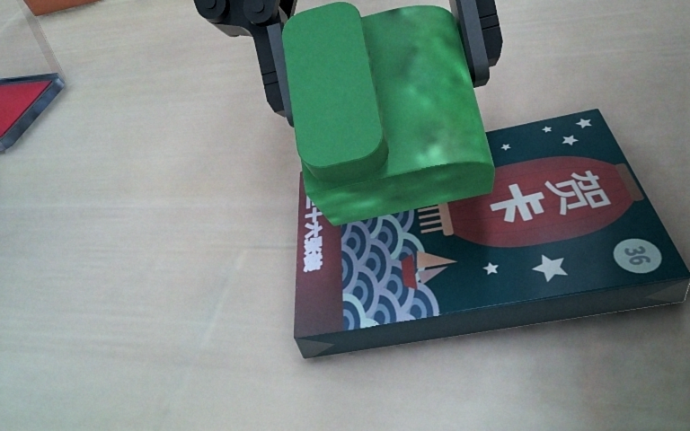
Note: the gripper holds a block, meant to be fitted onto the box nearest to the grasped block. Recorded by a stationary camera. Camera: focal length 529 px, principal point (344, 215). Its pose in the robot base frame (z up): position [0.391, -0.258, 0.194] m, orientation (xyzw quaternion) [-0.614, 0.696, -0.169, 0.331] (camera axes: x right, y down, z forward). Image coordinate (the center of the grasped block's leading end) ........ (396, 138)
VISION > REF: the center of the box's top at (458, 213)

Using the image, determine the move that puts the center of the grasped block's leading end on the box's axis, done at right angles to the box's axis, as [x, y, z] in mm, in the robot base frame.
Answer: [-14.1, -19.0, 0.0]

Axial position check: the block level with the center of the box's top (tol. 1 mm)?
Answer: No
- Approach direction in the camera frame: [0.25, 0.64, 0.72]
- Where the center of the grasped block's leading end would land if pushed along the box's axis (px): (411, 198)

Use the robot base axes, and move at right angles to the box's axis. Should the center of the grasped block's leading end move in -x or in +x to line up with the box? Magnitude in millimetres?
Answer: -x, 14 mm

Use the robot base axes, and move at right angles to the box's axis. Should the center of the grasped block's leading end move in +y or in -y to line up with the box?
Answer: -y

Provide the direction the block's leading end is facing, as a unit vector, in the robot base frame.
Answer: [0.41, 0.01, -0.91]
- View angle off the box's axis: 41°
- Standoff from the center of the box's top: 36 mm

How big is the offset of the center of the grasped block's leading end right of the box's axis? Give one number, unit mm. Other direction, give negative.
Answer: -19

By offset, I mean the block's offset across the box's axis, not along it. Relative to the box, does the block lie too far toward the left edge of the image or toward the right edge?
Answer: It lies too far toward the left edge.

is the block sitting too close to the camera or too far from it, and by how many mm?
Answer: too far from the camera, 14 mm

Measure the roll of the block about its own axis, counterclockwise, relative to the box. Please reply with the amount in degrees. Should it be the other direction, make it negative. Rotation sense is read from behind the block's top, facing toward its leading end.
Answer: 1

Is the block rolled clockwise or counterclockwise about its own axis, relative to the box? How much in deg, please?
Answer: Counterclockwise, 1°

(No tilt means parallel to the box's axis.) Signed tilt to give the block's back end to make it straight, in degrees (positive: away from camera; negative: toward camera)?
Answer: +24°

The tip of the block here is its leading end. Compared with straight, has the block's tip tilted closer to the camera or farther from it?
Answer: Farther from the camera.
